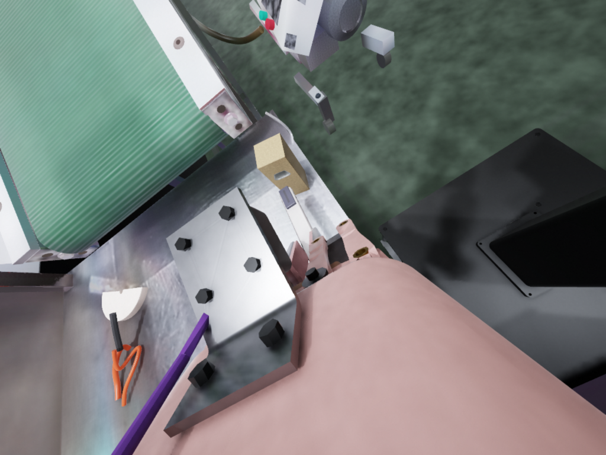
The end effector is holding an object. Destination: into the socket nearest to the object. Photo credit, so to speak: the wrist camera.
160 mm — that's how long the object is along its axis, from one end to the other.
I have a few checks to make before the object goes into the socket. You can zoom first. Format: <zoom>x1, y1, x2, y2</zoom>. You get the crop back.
<zoom>240, 150, 350, 260</zoom>
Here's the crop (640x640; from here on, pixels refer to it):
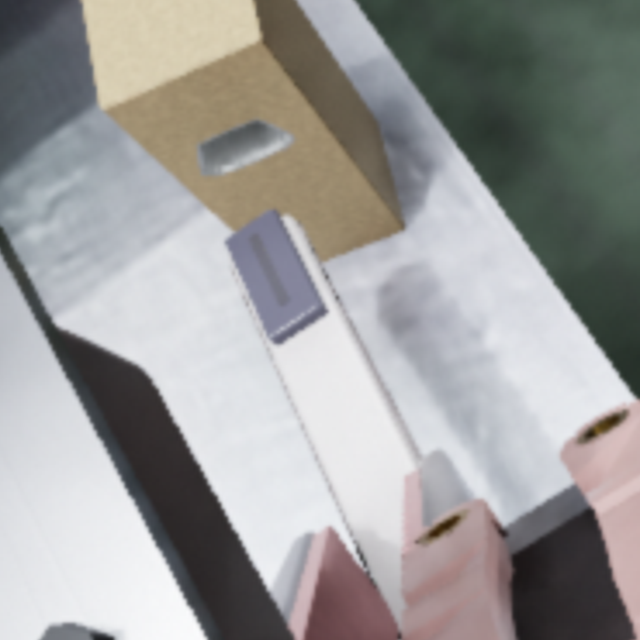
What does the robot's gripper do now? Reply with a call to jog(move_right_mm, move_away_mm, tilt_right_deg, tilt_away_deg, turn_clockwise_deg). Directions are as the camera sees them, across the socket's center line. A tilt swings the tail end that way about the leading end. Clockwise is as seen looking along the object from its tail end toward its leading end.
jog(0.2, 3.0, -10, 14, 0)
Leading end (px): (257, 235)
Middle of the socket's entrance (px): (239, 147)
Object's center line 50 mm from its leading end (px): (347, 424)
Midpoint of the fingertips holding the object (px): (401, 553)
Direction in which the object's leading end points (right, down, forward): [-0.36, -0.76, 0.55]
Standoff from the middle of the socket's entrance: 22.9 mm
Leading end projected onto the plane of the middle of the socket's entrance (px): (236, 139)
